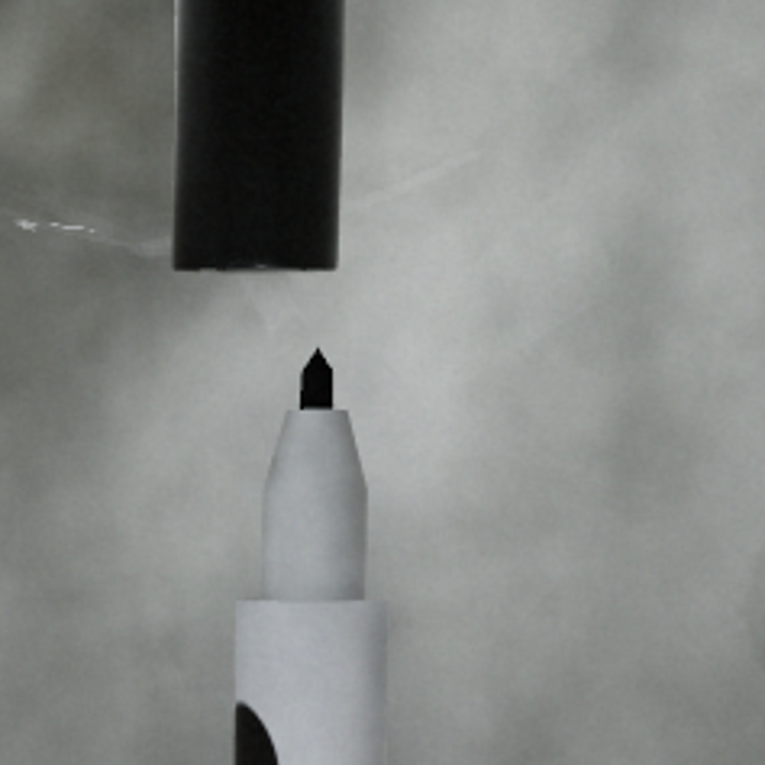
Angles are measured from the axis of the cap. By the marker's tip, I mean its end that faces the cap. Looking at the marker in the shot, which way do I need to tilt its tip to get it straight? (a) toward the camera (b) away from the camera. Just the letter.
a

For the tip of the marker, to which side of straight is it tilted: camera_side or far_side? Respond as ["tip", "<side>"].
["tip", "far_side"]

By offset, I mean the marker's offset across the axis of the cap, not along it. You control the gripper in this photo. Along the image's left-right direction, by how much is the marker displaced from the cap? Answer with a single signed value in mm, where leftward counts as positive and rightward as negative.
-4 mm
